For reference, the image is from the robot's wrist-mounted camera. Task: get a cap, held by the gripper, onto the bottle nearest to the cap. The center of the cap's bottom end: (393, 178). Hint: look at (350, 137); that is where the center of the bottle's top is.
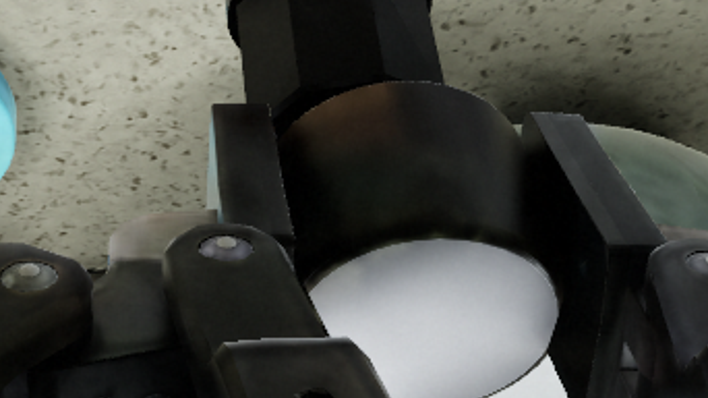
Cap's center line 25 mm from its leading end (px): (421, 332)
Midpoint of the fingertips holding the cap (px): (386, 176)
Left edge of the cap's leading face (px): (263, 198)
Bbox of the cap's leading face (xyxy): [263, 79, 525, 266]
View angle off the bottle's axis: 56°
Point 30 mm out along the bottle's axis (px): (383, 341)
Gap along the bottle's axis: 9 mm
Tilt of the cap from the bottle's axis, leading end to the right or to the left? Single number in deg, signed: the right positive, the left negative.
0
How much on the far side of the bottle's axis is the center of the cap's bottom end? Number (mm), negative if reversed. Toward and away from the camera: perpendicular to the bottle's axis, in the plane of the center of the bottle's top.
-2
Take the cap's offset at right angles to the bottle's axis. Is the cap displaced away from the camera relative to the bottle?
No
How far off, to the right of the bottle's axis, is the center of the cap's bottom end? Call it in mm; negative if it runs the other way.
+5
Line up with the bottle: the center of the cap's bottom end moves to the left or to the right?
Left
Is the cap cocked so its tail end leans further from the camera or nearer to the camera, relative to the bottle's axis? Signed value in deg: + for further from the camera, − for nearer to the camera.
-13
